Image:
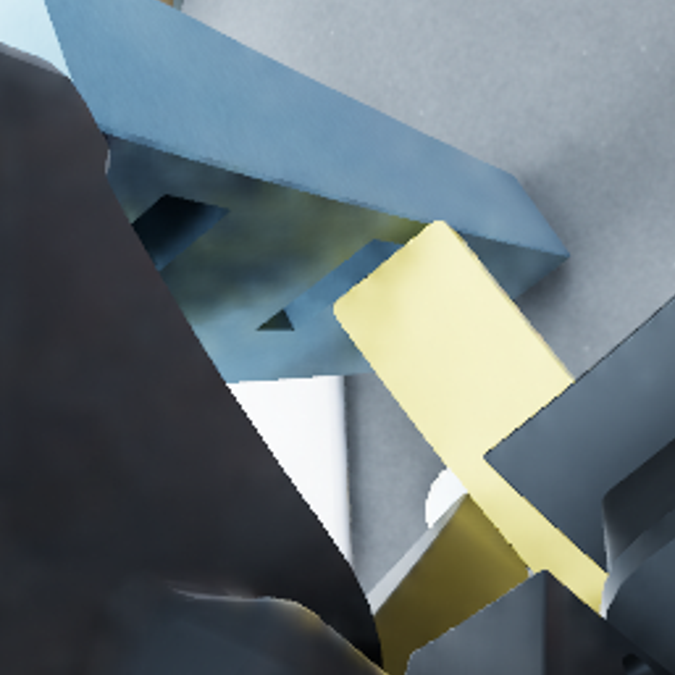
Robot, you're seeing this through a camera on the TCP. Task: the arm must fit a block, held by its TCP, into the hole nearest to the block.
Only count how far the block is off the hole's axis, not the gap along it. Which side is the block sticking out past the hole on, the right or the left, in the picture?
right
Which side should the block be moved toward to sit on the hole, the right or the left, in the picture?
left
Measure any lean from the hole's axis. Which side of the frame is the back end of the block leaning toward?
Right
